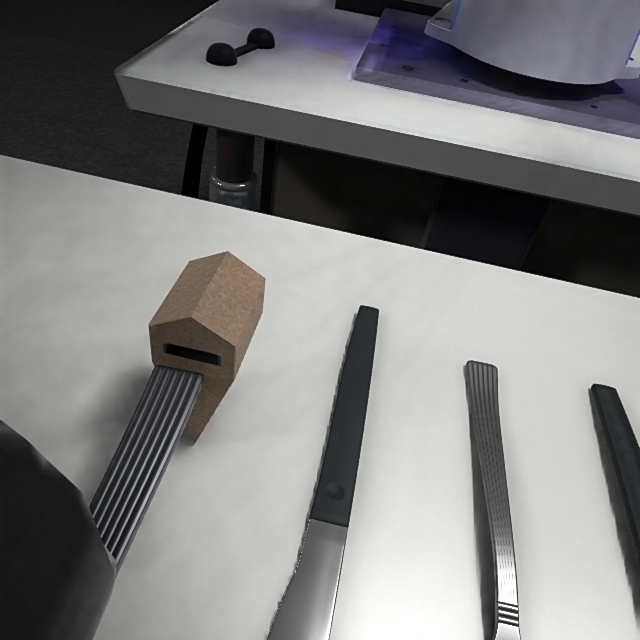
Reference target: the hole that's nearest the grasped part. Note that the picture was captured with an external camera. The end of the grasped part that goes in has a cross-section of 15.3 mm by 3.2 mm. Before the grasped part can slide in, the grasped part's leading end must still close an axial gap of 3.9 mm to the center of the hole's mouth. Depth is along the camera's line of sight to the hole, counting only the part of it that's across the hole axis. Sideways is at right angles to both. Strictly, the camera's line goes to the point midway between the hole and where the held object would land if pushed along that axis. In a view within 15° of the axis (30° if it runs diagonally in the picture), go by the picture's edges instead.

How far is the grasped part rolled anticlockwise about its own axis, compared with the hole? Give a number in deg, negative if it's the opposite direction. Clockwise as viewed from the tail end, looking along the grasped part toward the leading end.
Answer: 2
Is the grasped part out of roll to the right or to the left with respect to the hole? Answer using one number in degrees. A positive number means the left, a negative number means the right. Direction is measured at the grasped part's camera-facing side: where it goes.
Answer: 2
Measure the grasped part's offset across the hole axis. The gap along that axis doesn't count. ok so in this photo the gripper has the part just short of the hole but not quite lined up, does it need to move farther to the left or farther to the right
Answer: farther to the right
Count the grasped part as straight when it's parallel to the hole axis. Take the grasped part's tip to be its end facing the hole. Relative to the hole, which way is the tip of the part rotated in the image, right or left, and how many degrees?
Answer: Left, 2 degrees
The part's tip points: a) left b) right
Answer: a
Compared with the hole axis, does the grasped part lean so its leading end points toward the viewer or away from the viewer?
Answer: Toward
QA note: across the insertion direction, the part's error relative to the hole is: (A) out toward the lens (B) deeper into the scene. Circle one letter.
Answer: B
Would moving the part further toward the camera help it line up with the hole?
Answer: Yes
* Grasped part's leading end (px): [181, 369]
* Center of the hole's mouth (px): [192, 354]
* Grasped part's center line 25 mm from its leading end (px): [148, 439]
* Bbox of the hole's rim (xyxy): [165, 344, 218, 364]
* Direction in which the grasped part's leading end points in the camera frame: [0.17, -0.69, 0.70]
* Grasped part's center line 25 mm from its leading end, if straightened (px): [146, 435]
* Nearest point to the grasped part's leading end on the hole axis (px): [187, 363]
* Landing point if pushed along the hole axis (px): [185, 360]
